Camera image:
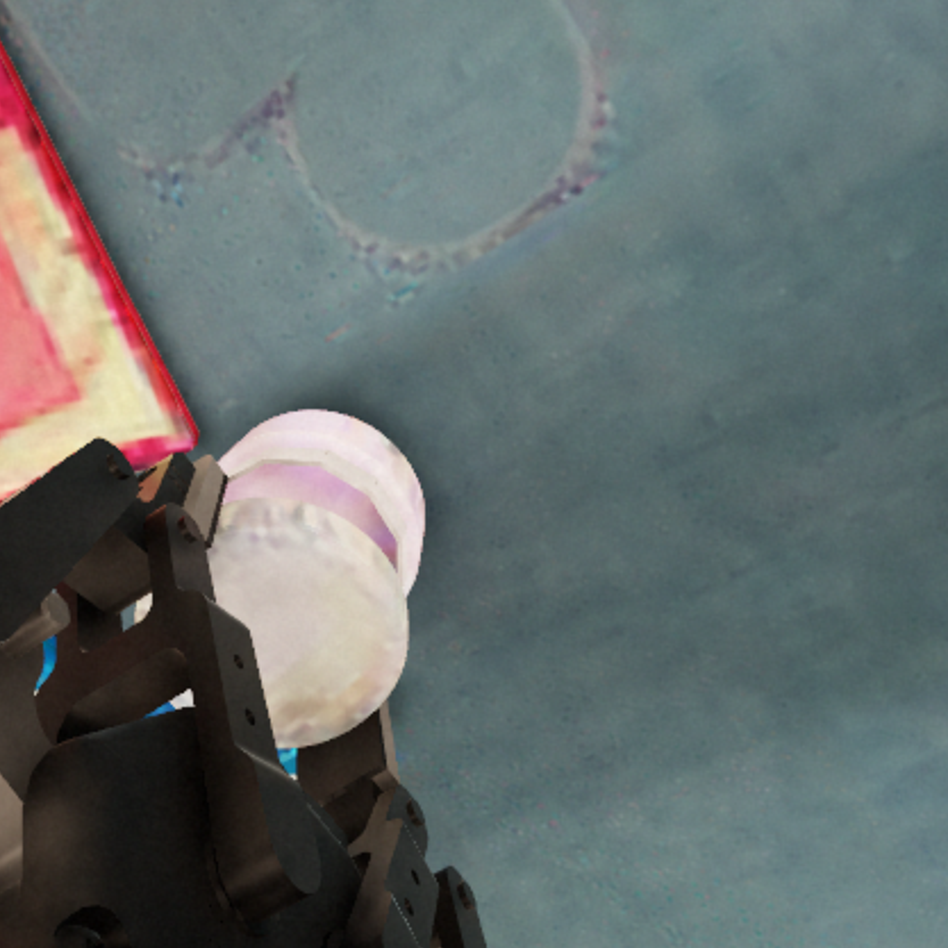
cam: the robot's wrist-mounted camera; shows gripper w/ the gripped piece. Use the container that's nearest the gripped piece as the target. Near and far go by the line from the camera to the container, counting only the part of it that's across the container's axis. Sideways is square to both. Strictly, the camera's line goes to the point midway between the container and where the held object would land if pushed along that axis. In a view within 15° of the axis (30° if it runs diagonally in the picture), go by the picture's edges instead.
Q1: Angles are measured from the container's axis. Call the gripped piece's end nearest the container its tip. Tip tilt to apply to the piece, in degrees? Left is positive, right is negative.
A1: -9°
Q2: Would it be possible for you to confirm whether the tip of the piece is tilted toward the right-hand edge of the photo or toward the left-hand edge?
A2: It is tilted toward the left-hand edge.
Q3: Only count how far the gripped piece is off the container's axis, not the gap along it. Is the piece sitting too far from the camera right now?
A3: Yes
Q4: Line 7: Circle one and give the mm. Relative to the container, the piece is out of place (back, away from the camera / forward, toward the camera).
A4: Back, away from the camera, 4.1 mm
